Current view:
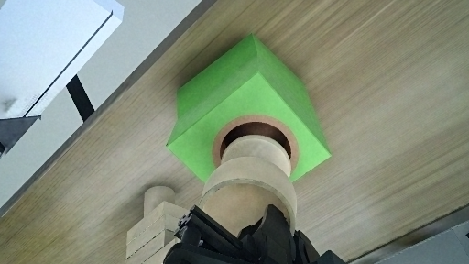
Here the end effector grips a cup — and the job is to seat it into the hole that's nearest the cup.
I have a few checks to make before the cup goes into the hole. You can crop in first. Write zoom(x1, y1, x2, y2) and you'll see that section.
zoom(170, 64, 370, 264)
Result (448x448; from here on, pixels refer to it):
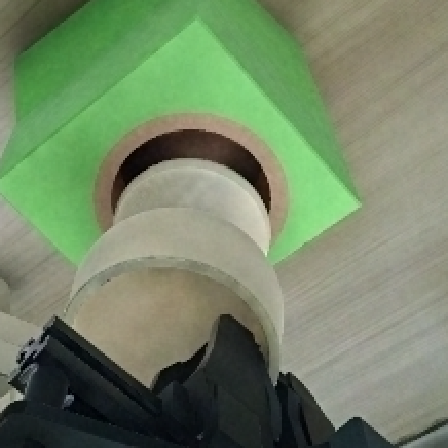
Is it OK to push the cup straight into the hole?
Not yet. Tilt the cup's tail end 5° right and 3° away from the camera, pivoting on its leading end. Shift the cup 0.006 m towards the camera. Then push it straight in.
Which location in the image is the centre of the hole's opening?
x=190, y=202
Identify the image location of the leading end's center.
x=191, y=229
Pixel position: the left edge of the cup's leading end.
x=113, y=227
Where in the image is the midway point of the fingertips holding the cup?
x=239, y=377
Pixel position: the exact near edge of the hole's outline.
x=189, y=129
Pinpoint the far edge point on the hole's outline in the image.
x=191, y=269
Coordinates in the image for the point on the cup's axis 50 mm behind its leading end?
x=172, y=337
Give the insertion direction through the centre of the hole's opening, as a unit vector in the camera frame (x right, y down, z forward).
[0.04, -0.43, 0.90]
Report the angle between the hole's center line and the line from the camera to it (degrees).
29°
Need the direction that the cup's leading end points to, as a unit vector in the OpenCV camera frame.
[0.13, -0.38, 0.92]
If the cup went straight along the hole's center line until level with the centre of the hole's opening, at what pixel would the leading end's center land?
x=191, y=221
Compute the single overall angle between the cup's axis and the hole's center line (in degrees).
6°
